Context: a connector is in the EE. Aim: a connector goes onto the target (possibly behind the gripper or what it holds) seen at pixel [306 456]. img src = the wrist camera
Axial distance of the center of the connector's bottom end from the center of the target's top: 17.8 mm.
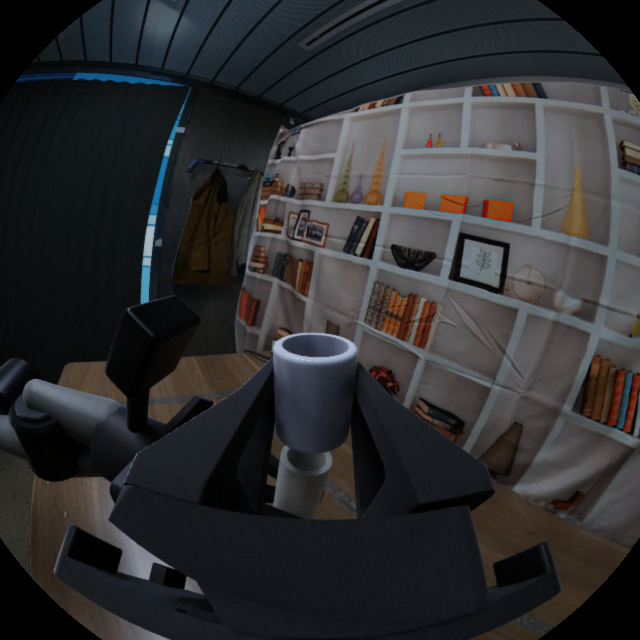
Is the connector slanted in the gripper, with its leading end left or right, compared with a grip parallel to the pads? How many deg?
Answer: 0.1° right

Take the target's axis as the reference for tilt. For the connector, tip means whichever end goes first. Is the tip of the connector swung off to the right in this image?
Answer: Yes.
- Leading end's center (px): [312, 430]
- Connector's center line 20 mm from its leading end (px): [313, 393]
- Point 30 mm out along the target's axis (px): [317, 408]
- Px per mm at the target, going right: 2.0
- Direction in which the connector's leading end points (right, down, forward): [-0.04, 0.97, 0.25]
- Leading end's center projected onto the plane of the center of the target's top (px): [306, 457]
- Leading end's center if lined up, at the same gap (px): [312, 429]
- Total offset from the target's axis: 1 mm
